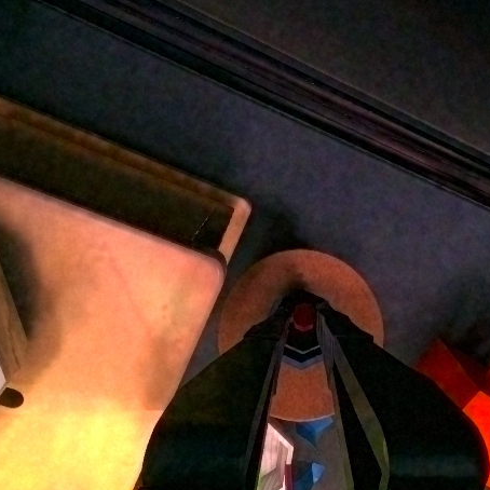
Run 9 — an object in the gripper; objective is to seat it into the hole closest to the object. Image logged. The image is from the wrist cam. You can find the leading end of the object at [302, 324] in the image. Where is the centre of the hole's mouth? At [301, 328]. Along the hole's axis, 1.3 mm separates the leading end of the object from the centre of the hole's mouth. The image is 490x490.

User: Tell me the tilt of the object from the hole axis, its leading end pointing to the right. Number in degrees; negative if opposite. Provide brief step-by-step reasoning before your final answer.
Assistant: Leading end at [302, 324]
20 mm back along its center line: [304, 318]
If it were straight, that would be at [304, 320]
The difference has a component of 0.5 px to the left
At about 2.43 px/mm, that's 0.5 / 2.43 = 0.2 mm
Its rear end leans asin(0.2 / 20) = 1° that way, so its leading end points to the right
So: +1
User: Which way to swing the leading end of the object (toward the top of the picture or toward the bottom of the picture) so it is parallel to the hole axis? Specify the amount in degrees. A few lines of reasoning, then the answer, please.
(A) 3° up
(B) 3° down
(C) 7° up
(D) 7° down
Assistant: Leading end at [302, 324]
20 mm back along its center line: [304, 318]
If it were straight, that would be at [304, 320]
The difference has a component of 2.3 px toward the top of the picture
At about 2.5 px/mm, that's 2.3 / 2.5 = 0.9 mm
Its rear end leans asin(0.9 / 20) = 3° that way, so its leading end points toward the bottom of the picture
So: A
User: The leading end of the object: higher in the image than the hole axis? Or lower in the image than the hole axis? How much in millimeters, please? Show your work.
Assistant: Leading end at [302, 324], hole at [301, 328]
Gap along the axis ≈ 1.3 mm
Pushed straight in, it lands at [302, 324]
Its miss has a component of 3.5 px toward the top of the picture
Scale that way ≈ 2.23 px/mm
Offset = 3.5 / 2.23 = 1.6 mm
So: Higher, 1.6 mm
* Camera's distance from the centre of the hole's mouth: 17.4 cm
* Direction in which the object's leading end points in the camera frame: [-0.03, 0.39, 0.92]
